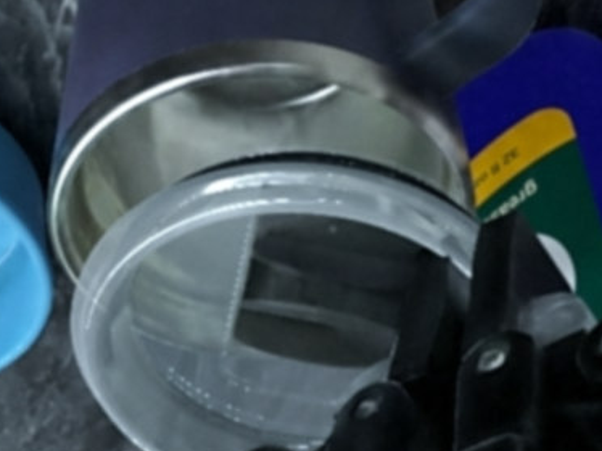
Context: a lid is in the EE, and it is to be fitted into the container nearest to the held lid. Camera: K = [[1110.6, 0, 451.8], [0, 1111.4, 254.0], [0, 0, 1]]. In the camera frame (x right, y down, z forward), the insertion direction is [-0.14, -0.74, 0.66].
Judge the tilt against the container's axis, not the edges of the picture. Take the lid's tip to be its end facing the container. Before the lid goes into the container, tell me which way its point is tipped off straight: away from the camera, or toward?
Away
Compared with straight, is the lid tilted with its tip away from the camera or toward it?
It's tilted with its tip away from the camera.
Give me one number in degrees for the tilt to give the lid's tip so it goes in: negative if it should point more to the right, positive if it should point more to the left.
+8°
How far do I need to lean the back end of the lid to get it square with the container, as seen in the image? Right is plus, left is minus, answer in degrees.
8°
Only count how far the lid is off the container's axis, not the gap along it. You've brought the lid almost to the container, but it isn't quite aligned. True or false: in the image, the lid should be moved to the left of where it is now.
True
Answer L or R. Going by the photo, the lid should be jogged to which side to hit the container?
L
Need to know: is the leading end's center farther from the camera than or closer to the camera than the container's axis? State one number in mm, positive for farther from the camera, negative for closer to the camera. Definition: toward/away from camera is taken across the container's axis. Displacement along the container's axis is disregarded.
-2.1
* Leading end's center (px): (317, 304)
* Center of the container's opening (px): (269, 233)
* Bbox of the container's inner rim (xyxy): [64, 78, 461, 352]
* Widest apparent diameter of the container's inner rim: 398 px
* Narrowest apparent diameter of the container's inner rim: 272 px
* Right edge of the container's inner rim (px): (462, 222)
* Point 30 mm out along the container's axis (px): (273, 344)
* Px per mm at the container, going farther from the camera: 3.2
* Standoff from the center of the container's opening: 22.2 mm
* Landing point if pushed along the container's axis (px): (311, 224)
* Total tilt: 11 deg
